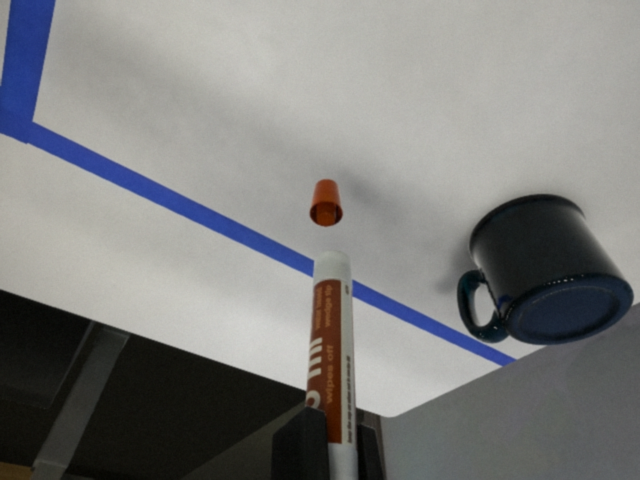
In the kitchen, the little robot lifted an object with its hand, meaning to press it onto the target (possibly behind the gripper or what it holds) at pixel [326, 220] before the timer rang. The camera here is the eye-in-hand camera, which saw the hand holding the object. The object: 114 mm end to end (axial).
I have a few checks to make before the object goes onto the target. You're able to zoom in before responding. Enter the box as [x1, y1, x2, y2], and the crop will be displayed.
[240, 180, 390, 330]
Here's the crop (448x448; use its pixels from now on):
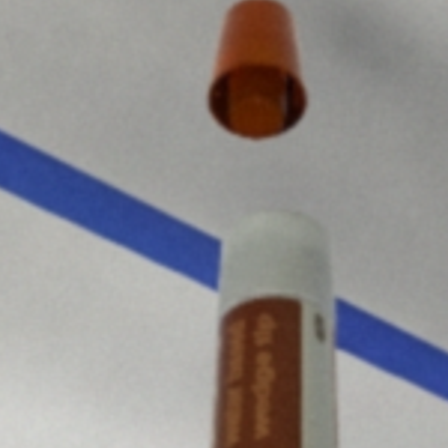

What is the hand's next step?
Move the object 3.6 mm to the left and 2.2 mm away from the viewer. Then push it straight on.

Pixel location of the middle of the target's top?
(256, 120)

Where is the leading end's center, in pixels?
(277, 247)

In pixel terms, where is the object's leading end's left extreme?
(221, 246)

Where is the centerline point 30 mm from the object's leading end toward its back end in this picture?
(274, 407)

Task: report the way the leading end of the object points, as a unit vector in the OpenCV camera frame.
[0.04, -0.69, 0.72]

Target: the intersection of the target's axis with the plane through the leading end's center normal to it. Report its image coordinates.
(254, 256)

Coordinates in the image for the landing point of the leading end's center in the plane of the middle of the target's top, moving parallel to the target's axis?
(277, 111)
